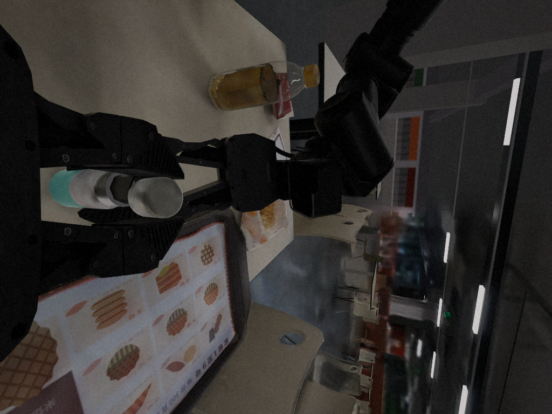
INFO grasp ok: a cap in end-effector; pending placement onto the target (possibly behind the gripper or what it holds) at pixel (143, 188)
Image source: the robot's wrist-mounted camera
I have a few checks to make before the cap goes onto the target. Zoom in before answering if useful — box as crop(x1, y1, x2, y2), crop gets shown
crop(120, 150, 220, 250)
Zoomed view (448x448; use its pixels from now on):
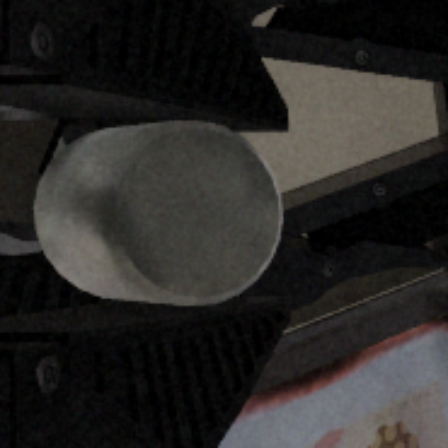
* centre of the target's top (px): (106, 173)
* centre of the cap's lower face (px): (127, 214)
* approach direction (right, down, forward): [-0.91, -0.03, 0.42]
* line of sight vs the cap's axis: 25°
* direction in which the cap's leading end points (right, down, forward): [-0.78, -0.02, 0.62]
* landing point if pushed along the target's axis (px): (107, 213)
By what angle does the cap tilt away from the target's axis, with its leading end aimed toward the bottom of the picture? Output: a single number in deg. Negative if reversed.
1
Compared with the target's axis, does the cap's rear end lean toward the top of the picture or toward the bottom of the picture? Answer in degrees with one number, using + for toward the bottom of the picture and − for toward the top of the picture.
-1
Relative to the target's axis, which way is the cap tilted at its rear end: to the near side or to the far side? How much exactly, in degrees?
near side, 13°
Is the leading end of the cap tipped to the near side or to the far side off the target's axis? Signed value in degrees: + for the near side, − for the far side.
-13
